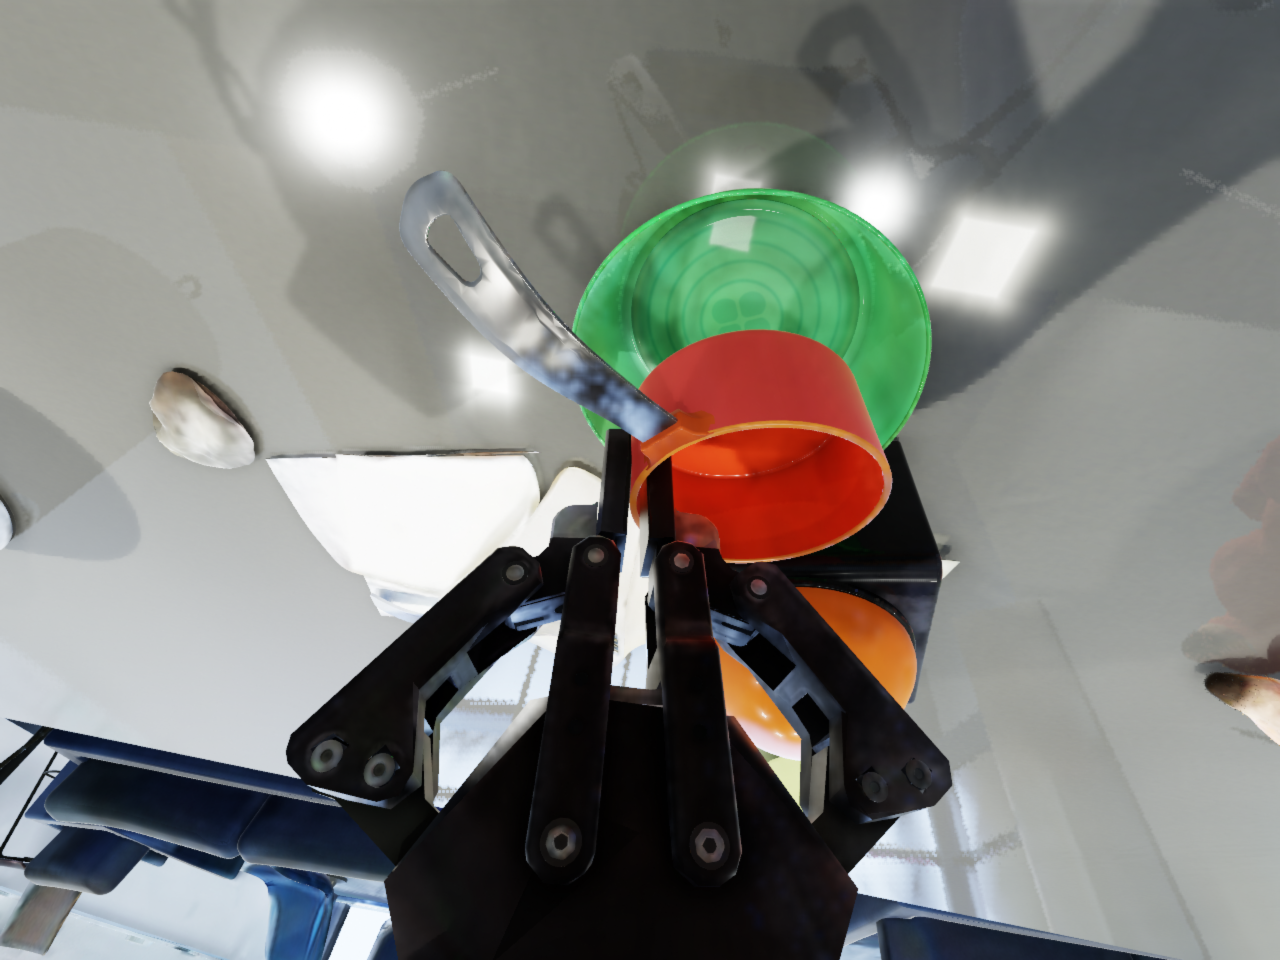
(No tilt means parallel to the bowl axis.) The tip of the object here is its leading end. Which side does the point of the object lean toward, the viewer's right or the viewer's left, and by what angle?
The viewer's left, 7.8°
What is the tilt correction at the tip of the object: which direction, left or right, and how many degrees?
Right, 7.8°
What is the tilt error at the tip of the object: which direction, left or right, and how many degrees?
Left, 7.8°
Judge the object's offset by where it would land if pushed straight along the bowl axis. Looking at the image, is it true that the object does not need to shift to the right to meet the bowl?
No
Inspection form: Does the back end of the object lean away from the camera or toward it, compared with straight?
The back end leans 15.5° away from the camera.
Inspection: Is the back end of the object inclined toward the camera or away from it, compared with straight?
The back end is inclined 15.5° away from the camera.
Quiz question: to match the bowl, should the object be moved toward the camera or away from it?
Toward it
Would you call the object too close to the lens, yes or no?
No
